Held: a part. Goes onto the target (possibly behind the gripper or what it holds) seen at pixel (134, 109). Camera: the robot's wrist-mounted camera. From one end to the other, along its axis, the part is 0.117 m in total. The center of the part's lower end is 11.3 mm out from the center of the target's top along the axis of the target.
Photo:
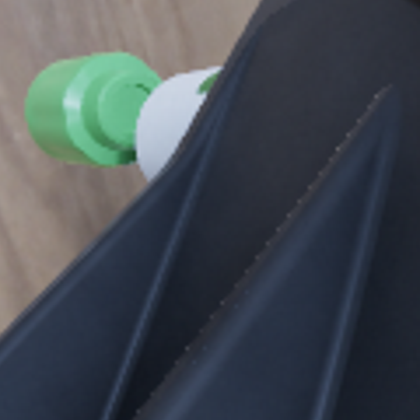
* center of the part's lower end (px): [195, 140]
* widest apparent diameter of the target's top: 78 px
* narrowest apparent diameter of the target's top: 71 px
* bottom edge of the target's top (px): [134, 148]
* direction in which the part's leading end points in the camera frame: [-0.51, 0.07, 0.85]
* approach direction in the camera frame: [-0.50, 0.05, 0.86]
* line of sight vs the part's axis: 27°
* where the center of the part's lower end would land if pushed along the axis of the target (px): [160, 138]

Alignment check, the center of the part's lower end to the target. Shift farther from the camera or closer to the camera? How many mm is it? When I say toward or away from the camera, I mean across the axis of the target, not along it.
3.9 mm closer

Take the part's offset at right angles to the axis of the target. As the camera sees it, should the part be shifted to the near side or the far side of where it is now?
the near side
